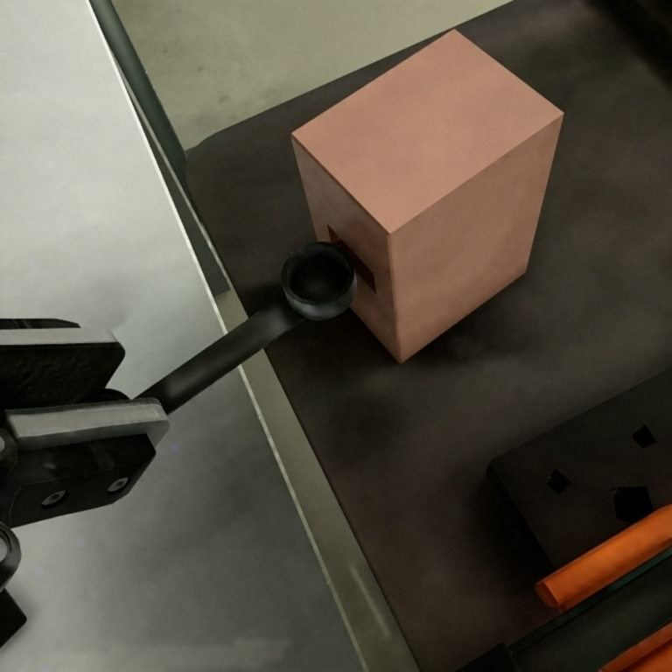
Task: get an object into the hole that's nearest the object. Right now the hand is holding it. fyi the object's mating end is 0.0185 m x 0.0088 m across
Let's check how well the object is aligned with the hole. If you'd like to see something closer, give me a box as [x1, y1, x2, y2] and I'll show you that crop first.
[110, 150, 440, 480]
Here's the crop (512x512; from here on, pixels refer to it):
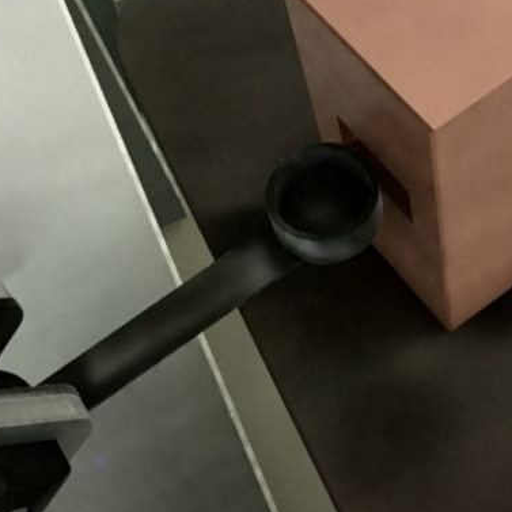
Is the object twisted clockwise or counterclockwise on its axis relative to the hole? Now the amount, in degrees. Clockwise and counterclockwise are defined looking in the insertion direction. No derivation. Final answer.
clockwise, 3°
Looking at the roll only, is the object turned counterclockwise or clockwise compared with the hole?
clockwise
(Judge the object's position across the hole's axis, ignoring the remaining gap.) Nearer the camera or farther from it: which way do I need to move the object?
Farther from it.
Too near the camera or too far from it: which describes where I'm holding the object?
Too near the camera.
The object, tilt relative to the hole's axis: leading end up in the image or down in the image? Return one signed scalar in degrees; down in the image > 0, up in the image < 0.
-1
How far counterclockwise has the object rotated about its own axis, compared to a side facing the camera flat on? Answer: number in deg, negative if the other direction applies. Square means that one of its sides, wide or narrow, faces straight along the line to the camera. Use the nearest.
+27
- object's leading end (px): (370, 171)
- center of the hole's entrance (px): (374, 169)
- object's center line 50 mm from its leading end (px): (122, 346)
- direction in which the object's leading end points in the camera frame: [0.79, -0.58, 0.17]
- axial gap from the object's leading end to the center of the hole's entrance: 1.3 mm
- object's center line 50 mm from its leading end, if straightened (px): (120, 343)
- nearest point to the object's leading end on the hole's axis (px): (368, 173)
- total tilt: 1°
